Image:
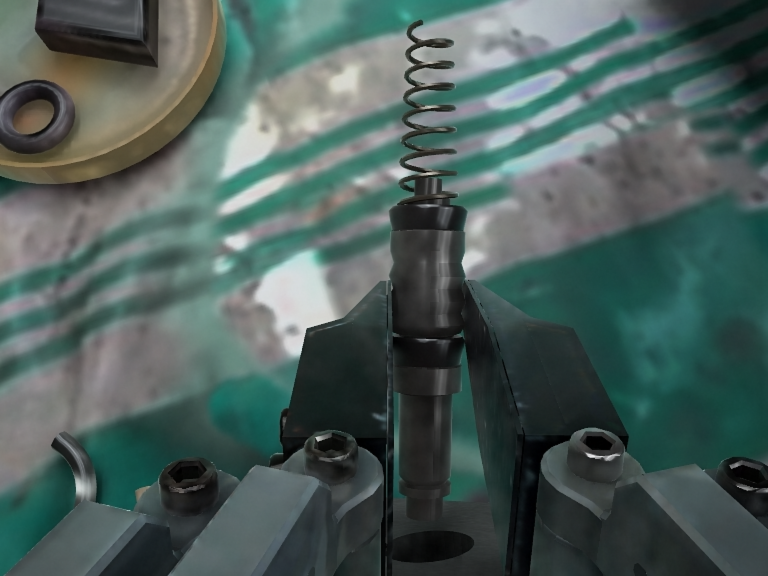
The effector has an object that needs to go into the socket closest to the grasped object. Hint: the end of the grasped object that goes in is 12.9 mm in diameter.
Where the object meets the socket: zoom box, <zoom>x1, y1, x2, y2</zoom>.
<zoom>270, 226, 620, 576</zoom>
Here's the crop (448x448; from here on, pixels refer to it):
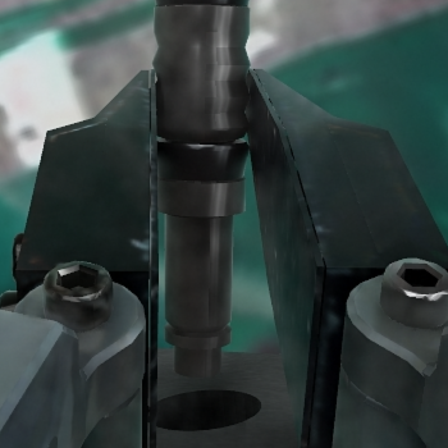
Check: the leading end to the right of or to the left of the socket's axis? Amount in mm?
0 mm
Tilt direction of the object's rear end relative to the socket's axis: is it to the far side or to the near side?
near side
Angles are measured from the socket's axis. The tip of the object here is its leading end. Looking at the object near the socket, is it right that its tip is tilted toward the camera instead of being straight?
No
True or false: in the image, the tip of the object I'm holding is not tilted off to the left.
False
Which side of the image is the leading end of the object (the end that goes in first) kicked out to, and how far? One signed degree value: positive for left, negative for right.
7°
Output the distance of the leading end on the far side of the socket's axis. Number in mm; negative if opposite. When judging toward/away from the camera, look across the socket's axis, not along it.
-2
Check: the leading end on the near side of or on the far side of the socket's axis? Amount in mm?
near side, 2 mm
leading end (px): (197, 369)
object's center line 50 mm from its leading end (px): (201, 18)
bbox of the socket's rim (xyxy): [144, 389, 261, 430]
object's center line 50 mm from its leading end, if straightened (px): (161, 21)
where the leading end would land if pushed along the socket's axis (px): (201, 413)
